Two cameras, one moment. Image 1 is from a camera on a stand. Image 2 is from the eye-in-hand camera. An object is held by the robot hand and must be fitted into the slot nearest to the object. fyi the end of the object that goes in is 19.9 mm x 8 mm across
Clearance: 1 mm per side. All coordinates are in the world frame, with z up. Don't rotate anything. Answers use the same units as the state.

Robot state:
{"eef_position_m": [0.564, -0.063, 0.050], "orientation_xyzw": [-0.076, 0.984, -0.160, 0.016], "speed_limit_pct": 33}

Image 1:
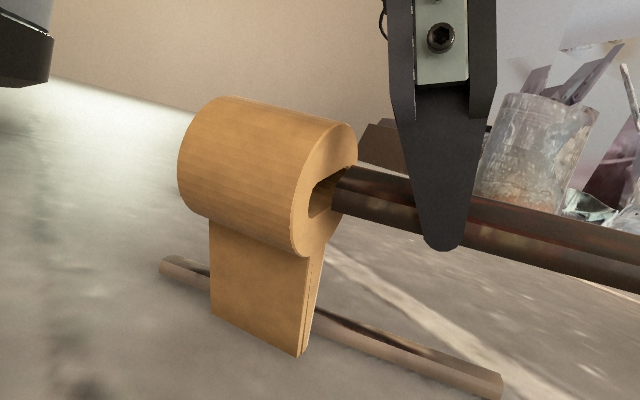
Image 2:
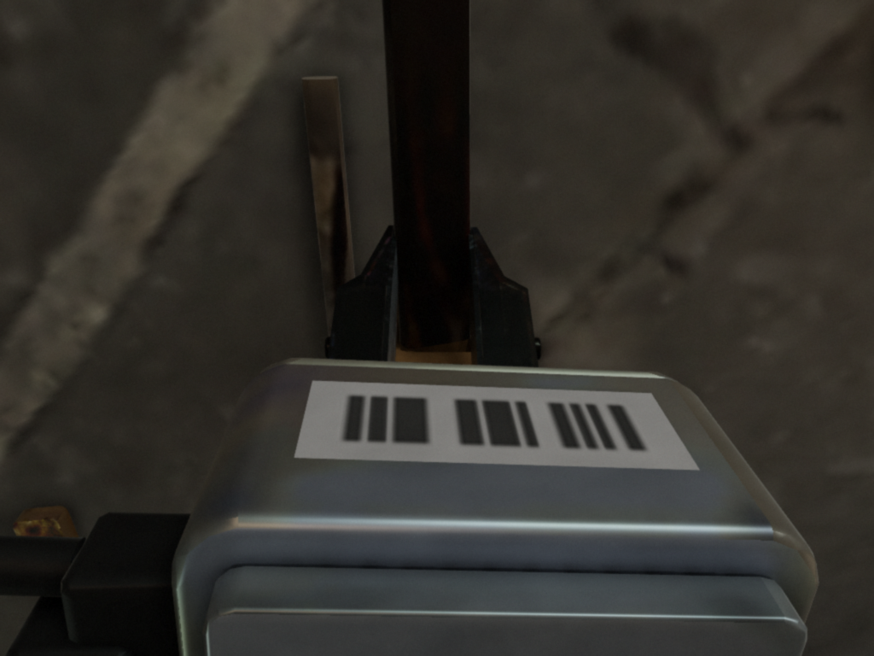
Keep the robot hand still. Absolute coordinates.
[0.564, -0.063, 0.050]
